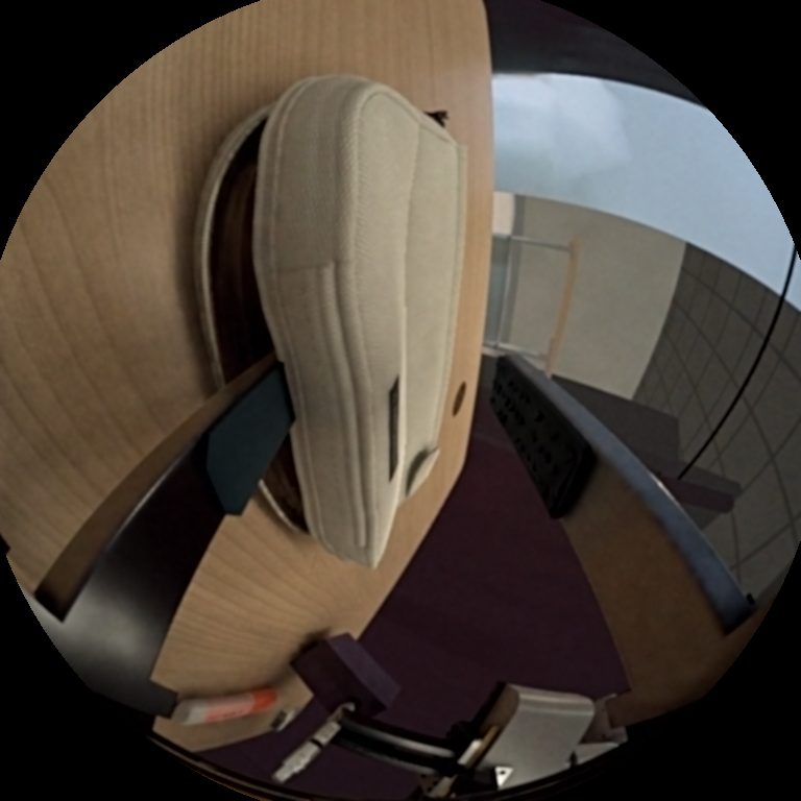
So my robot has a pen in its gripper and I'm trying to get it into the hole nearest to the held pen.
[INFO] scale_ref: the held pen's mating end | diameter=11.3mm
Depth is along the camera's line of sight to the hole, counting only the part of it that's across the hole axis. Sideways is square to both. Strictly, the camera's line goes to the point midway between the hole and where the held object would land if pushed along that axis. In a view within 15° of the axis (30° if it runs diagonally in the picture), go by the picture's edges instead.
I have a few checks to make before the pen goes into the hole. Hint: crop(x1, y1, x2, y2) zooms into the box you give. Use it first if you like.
crop(300, 640, 410, 750)
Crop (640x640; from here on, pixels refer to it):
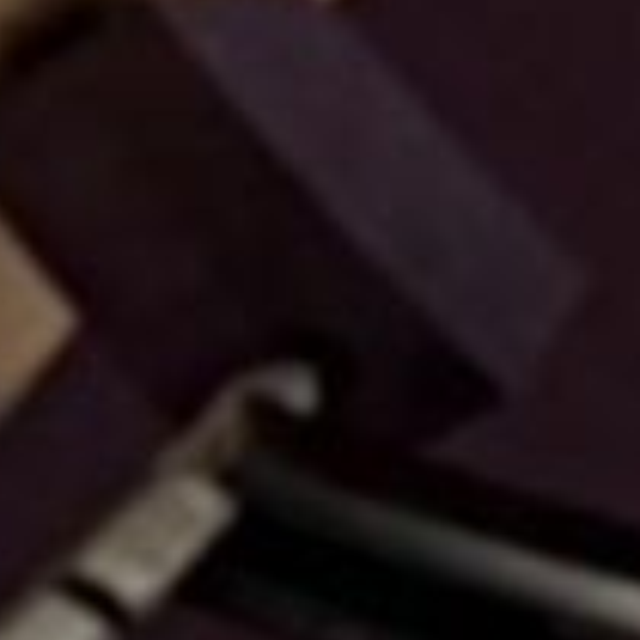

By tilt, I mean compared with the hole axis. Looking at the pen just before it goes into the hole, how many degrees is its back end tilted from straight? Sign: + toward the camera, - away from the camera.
+5°

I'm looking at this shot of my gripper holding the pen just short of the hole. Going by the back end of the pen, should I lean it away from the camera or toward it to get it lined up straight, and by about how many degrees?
Away from the camera, 5°

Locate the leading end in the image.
(302, 369)

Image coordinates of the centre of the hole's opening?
(309, 367)

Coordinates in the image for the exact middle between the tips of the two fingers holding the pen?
(194, 483)

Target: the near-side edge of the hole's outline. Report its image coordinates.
(334, 343)

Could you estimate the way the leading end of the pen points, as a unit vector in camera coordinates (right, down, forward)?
[0.08, 0.64, 0.77]

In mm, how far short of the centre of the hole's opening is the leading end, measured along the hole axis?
1.9 mm

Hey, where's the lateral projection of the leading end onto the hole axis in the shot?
(305, 371)

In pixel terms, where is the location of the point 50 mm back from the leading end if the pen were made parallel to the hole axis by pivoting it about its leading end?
(173, 484)

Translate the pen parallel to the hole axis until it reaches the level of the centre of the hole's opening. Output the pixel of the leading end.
(306, 365)
